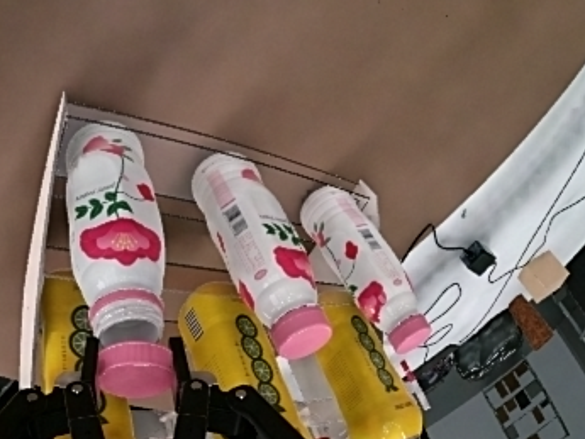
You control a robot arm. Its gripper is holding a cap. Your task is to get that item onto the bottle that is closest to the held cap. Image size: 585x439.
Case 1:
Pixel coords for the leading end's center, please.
(135, 362)

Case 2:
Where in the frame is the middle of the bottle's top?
(130, 337)

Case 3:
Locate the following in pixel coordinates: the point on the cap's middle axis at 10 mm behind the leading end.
(135, 379)

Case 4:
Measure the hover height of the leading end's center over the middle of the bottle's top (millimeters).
12.9 mm

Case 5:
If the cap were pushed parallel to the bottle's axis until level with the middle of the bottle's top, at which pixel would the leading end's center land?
(131, 341)

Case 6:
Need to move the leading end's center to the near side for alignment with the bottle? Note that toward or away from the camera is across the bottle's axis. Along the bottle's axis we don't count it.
yes

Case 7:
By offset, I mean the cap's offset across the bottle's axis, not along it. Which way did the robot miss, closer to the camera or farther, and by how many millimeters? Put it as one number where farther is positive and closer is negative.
+3.9 mm

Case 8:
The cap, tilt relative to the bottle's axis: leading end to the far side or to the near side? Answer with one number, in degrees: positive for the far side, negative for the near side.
-1
